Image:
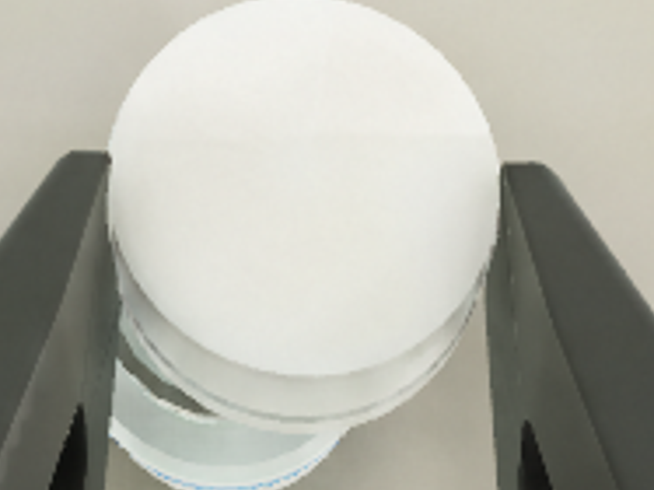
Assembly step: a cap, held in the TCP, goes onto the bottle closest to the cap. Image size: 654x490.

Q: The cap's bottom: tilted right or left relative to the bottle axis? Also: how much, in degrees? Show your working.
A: Bottom at [296, 230]
10 mm back along its center line: [301, 176]
If it were straight, that would be at [301, 195]
The difference has a component of 1.2 px right
At about 14.67 px/mm, that's 1.2 / 14.67 = 0.1 mm
Its upper end leans asin(0.1 / 10) = 1° that way, so its bottom points left
Answer: Left, 1°
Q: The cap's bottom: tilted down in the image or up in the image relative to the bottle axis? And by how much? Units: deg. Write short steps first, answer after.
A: Bottom at [296, 230]
10 mm back along its center line: [301, 176]
If it were straight, that would be at [301, 195]
The difference has a component of 19.2 px up in the image
At about 14.95 px/mm, that's 19.2 / 14.95 = 1.3 mm
Its upper end leans asin(1.3 / 10) = 7° that way, so its bottom points down in the image
Answer: Down, 7°
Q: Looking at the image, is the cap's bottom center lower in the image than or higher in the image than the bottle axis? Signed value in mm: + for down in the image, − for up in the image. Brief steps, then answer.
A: Bottom at [296, 230], bottle at [226, 269]
Gap along the axis ≈ 7.9 mm
Pushed straight on, it lands at [293, 253]
Its miss has a component of 16.3 px up in the image
Scale that way ≈ 13.18 px/mm
Offset = 16.3 / 13.18 = 1.2 mm
Answer: -1.2
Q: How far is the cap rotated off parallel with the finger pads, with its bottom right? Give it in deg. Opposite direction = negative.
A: -2
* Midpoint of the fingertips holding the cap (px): [303, 215]
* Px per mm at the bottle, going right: 12.6
